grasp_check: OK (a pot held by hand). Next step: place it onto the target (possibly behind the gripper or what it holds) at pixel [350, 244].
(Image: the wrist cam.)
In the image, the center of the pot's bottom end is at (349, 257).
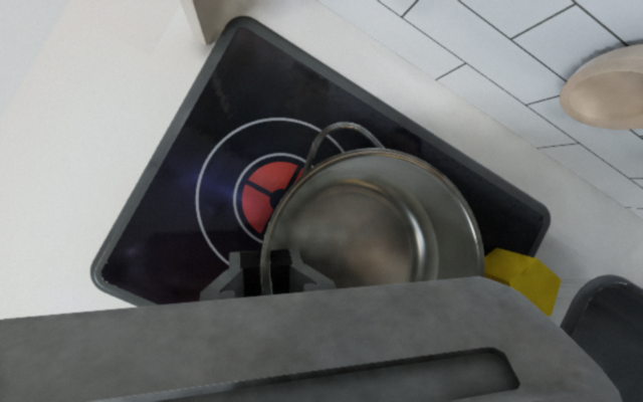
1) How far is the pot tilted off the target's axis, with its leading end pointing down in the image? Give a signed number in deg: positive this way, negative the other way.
7
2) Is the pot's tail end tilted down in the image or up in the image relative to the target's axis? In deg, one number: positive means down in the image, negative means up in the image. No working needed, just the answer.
-7
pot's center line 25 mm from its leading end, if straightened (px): (361, 266)
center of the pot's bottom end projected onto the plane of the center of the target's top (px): (344, 253)
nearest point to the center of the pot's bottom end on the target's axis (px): (355, 247)
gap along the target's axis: 12.0 mm
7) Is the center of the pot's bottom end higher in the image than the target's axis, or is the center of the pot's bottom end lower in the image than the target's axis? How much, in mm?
6.3 mm lower
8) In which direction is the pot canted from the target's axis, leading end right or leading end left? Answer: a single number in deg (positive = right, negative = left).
-2
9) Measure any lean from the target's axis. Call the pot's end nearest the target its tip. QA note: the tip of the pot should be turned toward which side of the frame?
Right
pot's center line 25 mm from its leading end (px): (362, 260)
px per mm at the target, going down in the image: 1.4
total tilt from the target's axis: 7°
